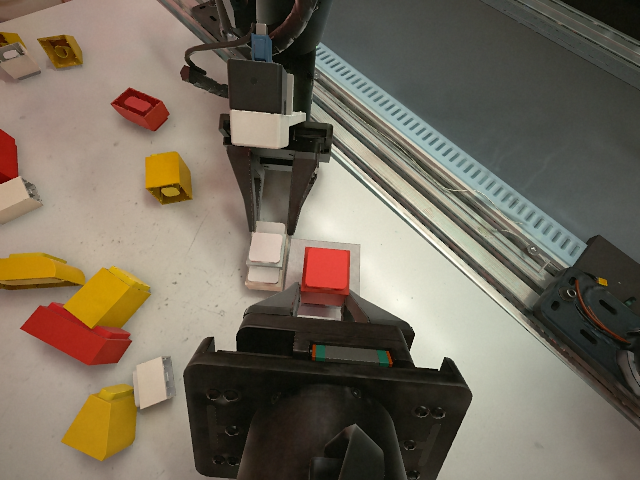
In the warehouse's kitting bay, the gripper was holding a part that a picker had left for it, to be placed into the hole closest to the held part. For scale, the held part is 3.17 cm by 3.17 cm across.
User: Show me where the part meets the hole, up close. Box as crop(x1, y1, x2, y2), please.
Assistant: crop(280, 250, 380, 350)
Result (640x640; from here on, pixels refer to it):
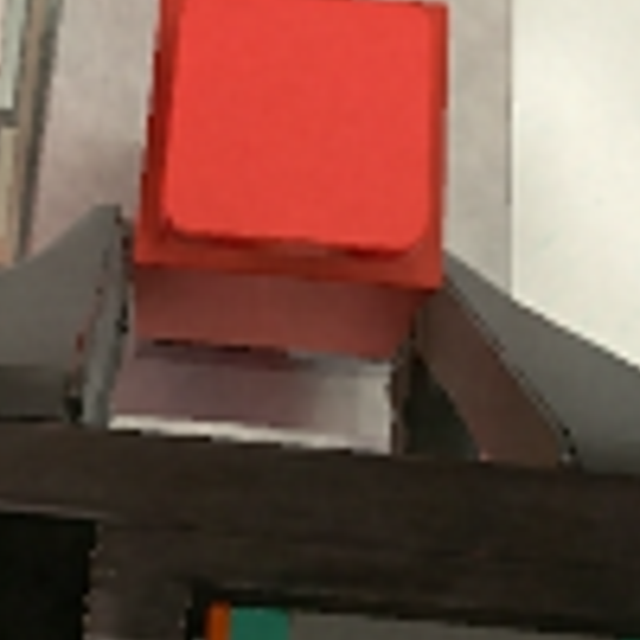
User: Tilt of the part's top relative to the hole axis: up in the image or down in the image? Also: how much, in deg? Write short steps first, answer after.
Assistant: Bottom at [272, 221]
30 mm back along its center line: [291, 150]
If it were straight, that would be at [289, 160]
The difference has a component of 9.6 px up in the image
At about 8.88 px/mm, that's 9.6 / 8.88 = 1.1 mm
Its top leans asin(1.1 / 30) = 2° that way, so its bottom points down in the image
Answer: 2° up
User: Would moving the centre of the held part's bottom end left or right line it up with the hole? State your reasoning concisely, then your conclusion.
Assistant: Bottom at [272, 221], hole at [286, 230]
Gap along the axis ≈ 13.4 mm
Pushed straight in, it lands at [266, 244]
Its miss has a component of 20.4 px left
Scale that way ≈ 7.43 px/mm
Offset = 20.4 / 7.43 = 2.7 mm
Answer: Right
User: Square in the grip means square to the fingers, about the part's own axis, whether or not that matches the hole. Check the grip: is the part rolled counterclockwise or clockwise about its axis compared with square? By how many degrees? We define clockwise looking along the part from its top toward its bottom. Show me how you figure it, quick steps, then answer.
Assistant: Across its bottom, its midline runs from [147, 211] to [396, 232]
Square in the fingers, that would run from [147, 210] to [396, 233]
So it's rolled about 0°
Answer: 0°
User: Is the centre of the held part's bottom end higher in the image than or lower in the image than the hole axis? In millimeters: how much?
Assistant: 1.9 mm lower
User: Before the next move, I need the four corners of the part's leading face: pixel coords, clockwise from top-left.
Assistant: [159, 92], [400, 113], [392, 359], [134, 337]
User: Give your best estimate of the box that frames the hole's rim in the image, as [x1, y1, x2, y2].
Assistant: [153, 103, 411, 364]
